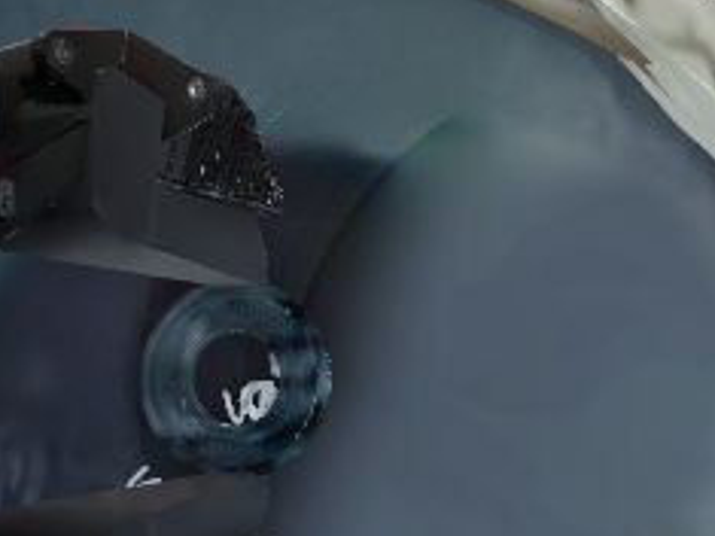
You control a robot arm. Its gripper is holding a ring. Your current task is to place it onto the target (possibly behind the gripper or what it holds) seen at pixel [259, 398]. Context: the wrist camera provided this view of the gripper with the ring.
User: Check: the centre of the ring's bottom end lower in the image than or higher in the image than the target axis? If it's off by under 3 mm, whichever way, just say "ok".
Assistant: higher
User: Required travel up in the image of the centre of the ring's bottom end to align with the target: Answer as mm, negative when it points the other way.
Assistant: -4.8
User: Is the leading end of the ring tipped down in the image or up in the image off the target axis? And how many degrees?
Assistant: Can't tell exactly from this view: somewhere between 6.0° up and 24.0° down. I'd look again from closer, or from another side.
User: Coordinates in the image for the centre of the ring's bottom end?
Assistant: [237, 378]
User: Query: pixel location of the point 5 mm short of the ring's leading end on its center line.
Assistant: [232, 378]
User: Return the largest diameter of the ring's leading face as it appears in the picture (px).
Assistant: 192
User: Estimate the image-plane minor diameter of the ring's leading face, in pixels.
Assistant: 181
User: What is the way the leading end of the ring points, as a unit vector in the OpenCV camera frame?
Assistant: [-0.13, 0.02, 0.99]
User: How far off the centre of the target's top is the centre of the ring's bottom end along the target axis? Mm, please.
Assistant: Can't tell exactly when looking along the axis: roughly 0 to 11 mm. A side view would help.
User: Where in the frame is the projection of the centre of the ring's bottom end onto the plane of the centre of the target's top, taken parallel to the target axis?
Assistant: [239, 379]
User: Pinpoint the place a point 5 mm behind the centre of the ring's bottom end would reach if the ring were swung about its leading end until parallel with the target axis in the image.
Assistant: [234, 378]
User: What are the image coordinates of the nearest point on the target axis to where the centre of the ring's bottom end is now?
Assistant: [257, 398]
